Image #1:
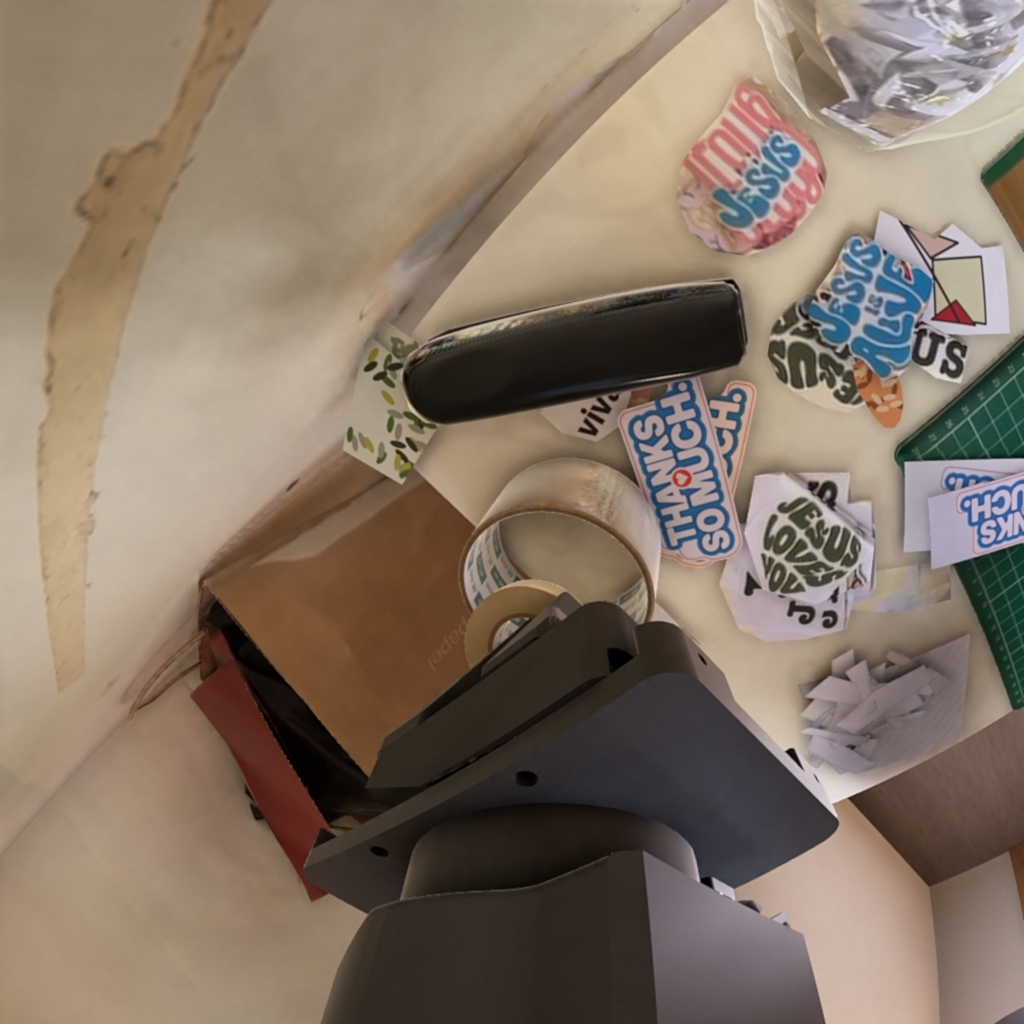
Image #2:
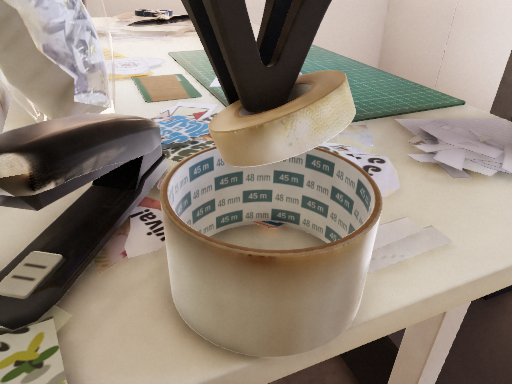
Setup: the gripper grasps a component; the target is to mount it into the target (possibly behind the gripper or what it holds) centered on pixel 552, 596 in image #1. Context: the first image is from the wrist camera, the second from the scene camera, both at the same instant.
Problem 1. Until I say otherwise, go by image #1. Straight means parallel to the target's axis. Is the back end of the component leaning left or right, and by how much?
Left, 10°

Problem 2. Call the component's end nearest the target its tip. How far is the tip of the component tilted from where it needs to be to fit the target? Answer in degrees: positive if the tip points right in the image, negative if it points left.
+10°

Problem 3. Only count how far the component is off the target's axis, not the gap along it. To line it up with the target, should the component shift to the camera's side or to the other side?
the camera's side

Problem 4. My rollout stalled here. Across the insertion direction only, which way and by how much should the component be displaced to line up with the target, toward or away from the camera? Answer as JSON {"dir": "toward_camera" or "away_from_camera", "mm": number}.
{"dir": "toward_camera", "mm": 5}

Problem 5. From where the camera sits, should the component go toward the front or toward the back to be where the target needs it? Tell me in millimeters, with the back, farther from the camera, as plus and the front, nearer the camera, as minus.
-5 mm

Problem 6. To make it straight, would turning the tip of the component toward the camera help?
Yes
